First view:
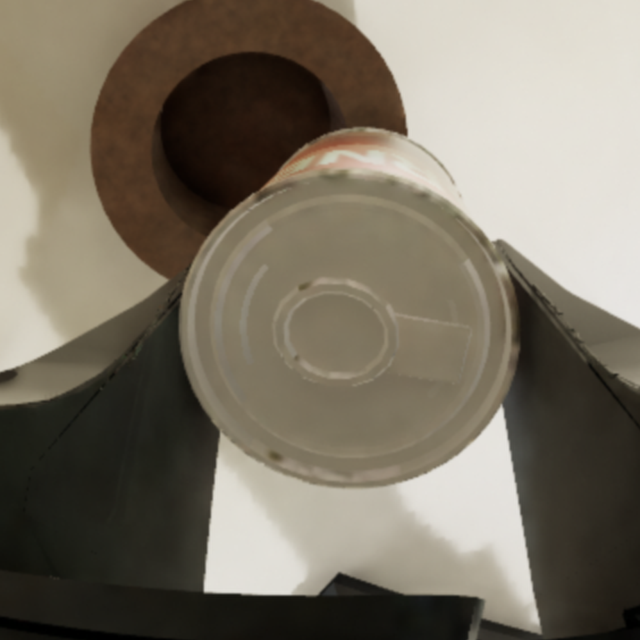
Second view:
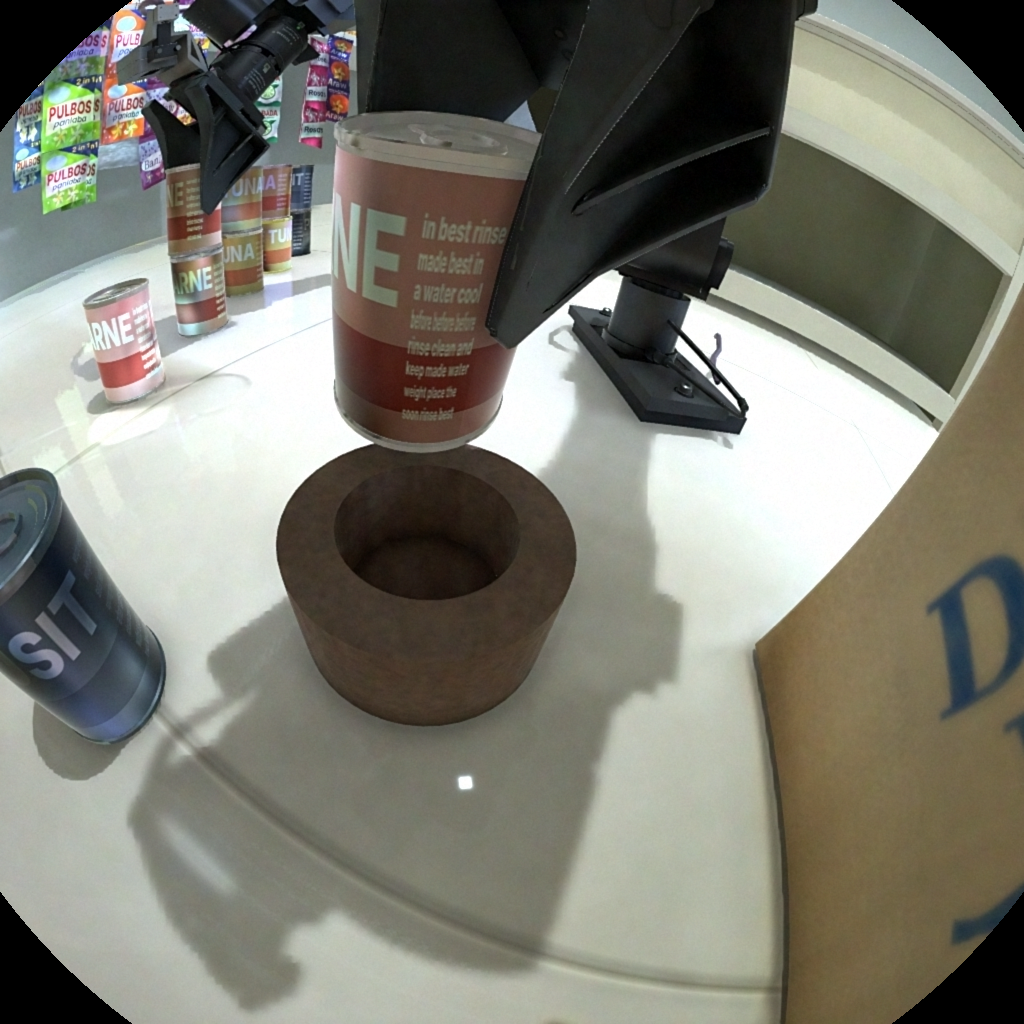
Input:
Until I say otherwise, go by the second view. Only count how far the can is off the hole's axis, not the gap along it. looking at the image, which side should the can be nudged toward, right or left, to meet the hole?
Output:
right
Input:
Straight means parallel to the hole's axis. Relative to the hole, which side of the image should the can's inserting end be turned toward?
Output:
Right
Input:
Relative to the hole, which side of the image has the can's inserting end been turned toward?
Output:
Left
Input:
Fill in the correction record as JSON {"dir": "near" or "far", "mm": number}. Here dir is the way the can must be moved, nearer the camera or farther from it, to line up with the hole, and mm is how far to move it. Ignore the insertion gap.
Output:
{"dir": "near", "mm": 31}
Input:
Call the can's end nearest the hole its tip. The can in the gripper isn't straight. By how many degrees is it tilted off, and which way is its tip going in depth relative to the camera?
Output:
15°, tip away from the camera
